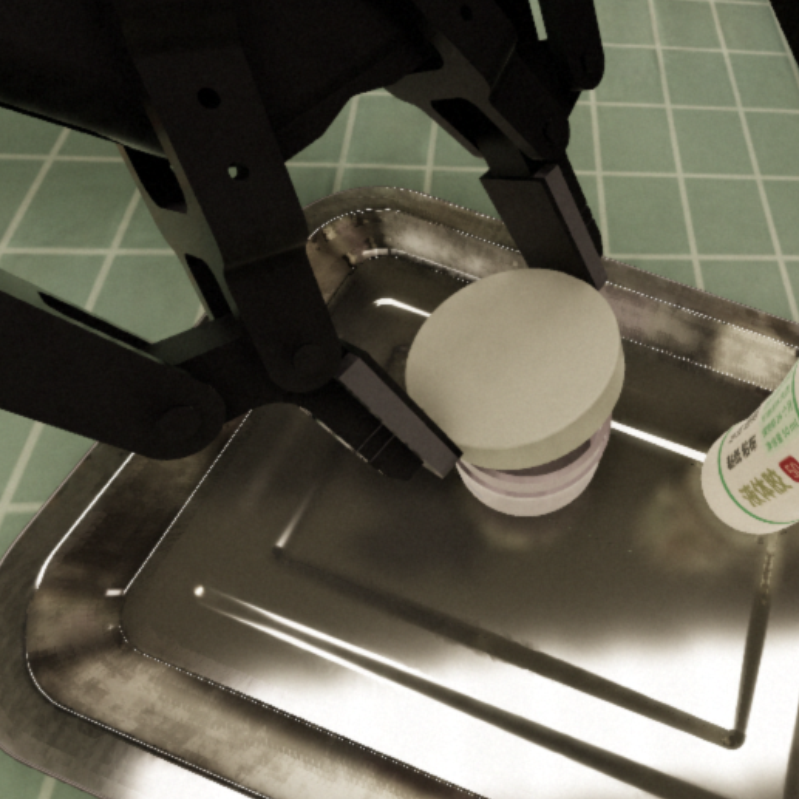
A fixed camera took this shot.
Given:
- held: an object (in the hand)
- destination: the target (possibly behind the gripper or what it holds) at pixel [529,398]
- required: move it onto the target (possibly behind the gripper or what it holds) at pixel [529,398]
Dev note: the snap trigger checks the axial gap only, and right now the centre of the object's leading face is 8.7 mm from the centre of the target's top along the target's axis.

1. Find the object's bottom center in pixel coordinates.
[522, 373]

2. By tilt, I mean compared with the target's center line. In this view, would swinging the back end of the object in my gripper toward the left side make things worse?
Yes

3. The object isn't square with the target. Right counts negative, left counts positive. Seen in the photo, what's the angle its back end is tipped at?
14°

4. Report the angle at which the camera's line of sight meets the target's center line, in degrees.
22°

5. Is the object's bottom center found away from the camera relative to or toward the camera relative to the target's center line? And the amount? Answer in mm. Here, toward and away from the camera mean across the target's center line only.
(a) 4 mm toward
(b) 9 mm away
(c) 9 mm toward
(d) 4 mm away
d

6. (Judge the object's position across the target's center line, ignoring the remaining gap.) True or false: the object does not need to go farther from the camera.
True

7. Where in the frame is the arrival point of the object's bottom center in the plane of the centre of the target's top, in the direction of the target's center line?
[522, 386]

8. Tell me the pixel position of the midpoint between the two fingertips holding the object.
[503, 353]

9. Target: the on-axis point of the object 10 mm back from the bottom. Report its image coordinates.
[512, 350]

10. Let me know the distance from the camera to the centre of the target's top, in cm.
14.9 cm

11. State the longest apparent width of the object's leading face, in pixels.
209 px

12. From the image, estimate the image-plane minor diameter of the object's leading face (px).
166 px

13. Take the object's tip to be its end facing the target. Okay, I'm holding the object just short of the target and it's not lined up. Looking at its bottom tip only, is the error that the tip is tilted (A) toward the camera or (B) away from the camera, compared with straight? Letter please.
A

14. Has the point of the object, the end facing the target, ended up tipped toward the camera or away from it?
Toward the camera

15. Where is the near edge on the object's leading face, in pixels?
[517, 469]

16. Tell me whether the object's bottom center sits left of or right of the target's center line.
left
